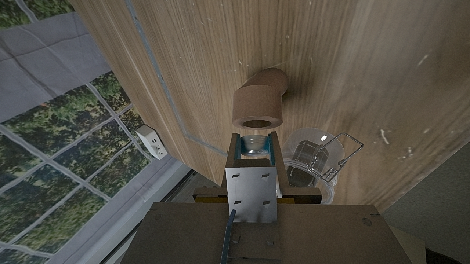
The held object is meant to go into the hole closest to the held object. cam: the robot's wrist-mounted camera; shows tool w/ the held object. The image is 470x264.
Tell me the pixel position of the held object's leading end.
[254, 138]

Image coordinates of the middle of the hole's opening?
[256, 124]

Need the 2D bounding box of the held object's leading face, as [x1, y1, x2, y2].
[240, 134, 269, 141]

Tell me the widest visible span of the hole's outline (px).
29 px

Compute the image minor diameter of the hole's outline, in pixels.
8 px

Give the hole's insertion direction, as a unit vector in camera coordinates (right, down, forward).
[0.02, -0.97, 0.22]

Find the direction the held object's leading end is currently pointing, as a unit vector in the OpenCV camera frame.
[0.01, -0.97, 0.26]

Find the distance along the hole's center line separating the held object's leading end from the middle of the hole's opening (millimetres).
18.3 mm

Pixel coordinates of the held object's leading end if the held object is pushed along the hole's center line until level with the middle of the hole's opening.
[254, 123]

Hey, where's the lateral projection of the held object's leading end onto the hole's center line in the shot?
[257, 138]

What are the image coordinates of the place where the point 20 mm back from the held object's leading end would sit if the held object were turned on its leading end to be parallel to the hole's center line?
[254, 155]

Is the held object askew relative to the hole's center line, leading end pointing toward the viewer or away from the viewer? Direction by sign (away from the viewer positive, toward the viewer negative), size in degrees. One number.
2

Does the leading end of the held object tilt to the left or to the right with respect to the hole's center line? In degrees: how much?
Left, 1°

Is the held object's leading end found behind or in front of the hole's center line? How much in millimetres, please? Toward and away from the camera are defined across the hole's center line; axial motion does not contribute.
Hard to tell from this view: probably between 12.0 mm in front and 7.0 mm behind. I'd look again from closer, or from another side.
